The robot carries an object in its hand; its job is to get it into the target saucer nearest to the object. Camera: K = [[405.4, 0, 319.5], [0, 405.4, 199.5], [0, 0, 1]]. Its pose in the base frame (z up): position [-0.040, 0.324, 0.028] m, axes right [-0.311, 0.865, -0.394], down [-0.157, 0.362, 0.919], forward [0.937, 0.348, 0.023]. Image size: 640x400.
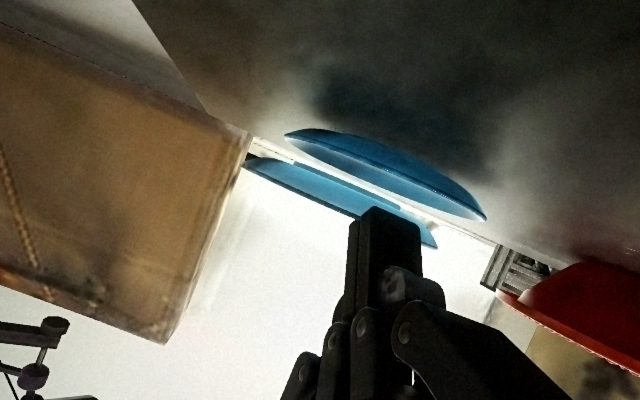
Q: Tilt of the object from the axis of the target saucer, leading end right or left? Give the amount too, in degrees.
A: 0 deg
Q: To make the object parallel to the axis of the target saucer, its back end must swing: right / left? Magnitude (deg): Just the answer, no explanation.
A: 0 deg
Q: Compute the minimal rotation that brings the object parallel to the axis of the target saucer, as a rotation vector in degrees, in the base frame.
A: [0, 0, 0]
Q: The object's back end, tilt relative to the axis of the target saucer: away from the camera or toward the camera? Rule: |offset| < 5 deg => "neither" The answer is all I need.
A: neither
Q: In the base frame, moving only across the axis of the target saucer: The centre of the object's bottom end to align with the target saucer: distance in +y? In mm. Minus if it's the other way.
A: 12.3
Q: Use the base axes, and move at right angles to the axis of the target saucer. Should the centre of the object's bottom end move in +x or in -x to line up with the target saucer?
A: -x
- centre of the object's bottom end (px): (347, 183)
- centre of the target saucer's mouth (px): (380, 179)
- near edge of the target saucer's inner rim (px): (389, 171)
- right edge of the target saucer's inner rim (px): (476, 220)
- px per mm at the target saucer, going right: 2.1
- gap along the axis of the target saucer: 7.8 mm
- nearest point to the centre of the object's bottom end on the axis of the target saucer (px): (373, 195)
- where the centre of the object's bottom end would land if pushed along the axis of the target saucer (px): (353, 168)
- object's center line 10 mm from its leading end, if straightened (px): (339, 203)
